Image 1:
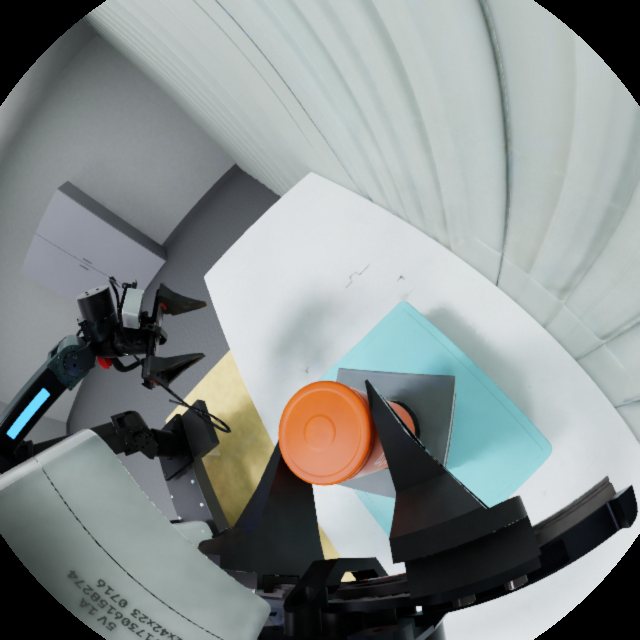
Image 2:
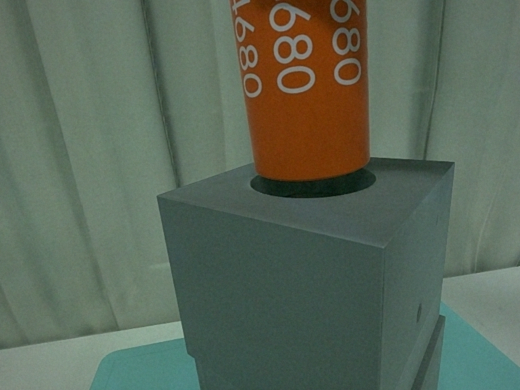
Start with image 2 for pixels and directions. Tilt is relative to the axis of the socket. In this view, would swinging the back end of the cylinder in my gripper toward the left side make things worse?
Yes

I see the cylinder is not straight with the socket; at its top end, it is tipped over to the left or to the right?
It is tipped to the left.

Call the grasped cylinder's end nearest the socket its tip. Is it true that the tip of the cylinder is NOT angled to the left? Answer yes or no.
yes

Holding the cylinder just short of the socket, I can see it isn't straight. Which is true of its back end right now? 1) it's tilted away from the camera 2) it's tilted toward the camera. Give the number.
2
